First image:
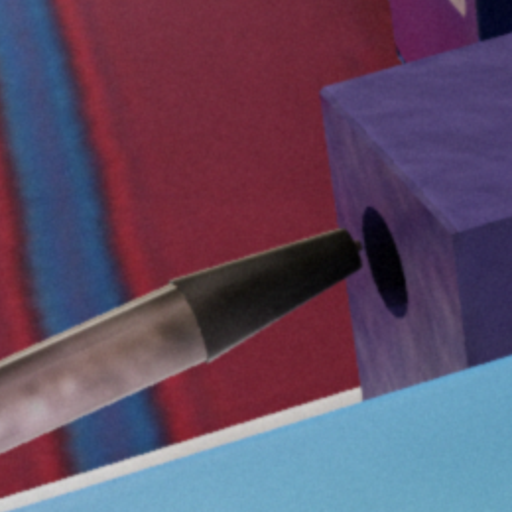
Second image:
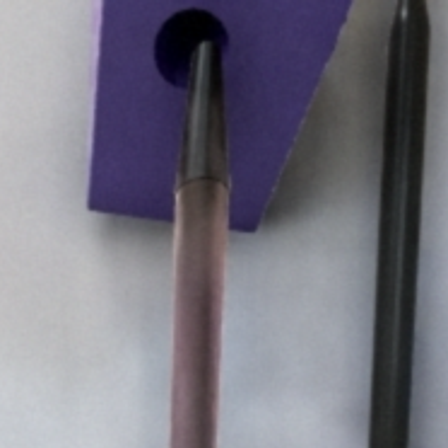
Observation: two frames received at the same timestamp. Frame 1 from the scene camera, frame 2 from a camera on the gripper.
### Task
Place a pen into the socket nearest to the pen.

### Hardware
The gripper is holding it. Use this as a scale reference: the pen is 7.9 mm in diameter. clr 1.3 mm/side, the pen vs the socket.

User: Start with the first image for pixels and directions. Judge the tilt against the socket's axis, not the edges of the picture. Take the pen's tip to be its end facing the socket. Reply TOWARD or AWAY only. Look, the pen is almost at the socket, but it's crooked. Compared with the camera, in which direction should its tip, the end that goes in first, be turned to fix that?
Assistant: AWAY
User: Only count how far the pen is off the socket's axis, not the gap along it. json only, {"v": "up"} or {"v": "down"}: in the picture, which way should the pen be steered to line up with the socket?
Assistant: {"v": "down"}
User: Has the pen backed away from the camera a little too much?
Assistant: No
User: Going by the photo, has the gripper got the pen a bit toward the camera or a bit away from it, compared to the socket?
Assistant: A bit toward the camera, 3.1 mm.
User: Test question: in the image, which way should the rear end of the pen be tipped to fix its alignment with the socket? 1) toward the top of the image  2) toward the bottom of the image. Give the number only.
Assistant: 1
